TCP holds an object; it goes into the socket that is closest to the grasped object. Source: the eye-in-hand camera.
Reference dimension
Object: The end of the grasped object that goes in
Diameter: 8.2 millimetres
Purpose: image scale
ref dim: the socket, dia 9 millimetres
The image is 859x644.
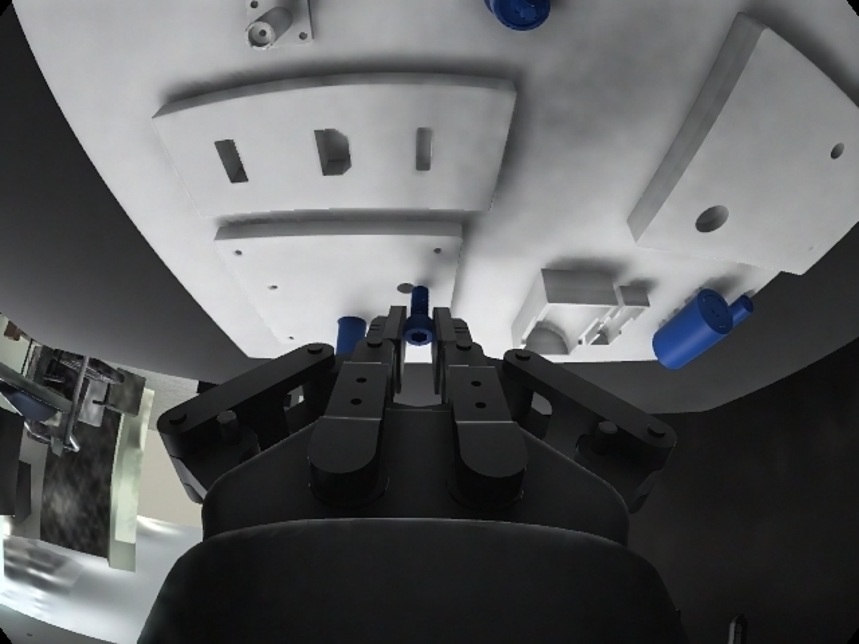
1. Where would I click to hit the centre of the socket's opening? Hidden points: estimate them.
[406, 288]
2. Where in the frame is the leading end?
[420, 291]
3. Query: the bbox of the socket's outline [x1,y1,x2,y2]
[397, 283, 415, 293]
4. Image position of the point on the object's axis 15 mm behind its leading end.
[419, 314]
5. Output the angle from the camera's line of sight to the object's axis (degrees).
44
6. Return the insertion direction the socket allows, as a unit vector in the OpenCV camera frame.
[-0.01, -0.88, 0.47]
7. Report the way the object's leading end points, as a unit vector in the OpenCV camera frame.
[0.00, -0.76, 0.65]
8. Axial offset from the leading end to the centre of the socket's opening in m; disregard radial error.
0.0024 m
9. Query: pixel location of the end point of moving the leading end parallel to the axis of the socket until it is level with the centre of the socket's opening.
[420, 286]
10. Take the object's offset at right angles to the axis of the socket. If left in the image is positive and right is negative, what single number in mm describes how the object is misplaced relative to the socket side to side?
-6.8 mm
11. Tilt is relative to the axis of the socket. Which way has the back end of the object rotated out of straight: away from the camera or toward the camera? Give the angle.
Toward the camera, 13°
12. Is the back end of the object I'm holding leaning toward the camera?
Yes.
